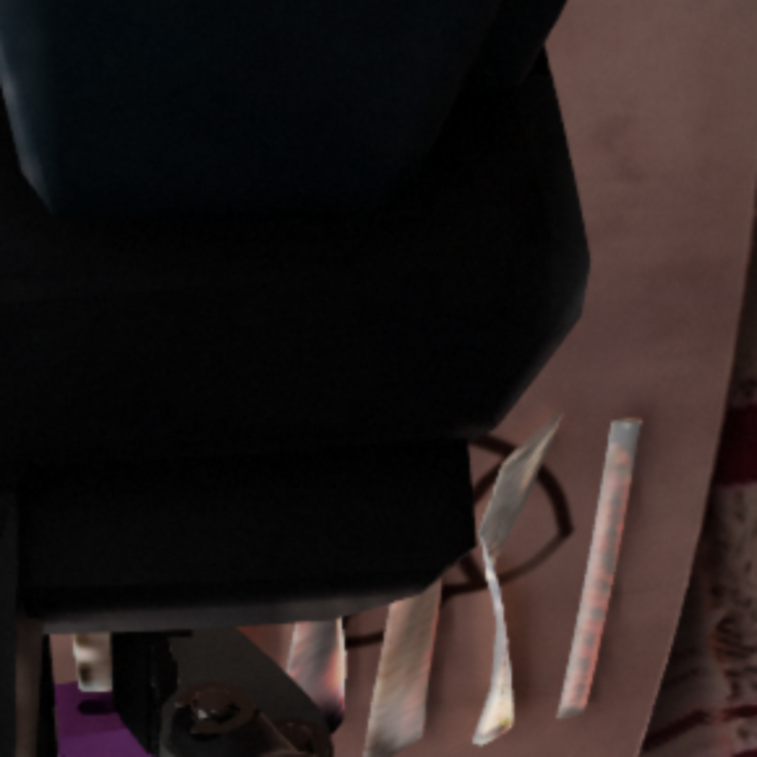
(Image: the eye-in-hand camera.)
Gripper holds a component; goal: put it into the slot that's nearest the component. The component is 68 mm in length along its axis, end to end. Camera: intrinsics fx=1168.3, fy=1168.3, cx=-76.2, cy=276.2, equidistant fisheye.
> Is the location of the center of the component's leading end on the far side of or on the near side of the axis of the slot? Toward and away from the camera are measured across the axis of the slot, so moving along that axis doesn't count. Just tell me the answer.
Far side
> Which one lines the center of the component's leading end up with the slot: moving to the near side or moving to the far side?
Near side
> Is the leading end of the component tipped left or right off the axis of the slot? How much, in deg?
0.4° right
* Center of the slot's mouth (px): x=104, y=705
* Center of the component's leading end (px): x=103, y=686
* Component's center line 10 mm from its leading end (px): x=101, y=658
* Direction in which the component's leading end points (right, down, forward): [0.15, 0.75, 0.64]
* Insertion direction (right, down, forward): [0.14, 0.75, 0.65]
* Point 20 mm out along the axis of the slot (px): x=102, y=650
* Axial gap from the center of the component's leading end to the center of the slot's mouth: 2 mm
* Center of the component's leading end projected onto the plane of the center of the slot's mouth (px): x=103, y=692
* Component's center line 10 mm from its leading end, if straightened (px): x=101, y=659
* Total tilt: 0.5°
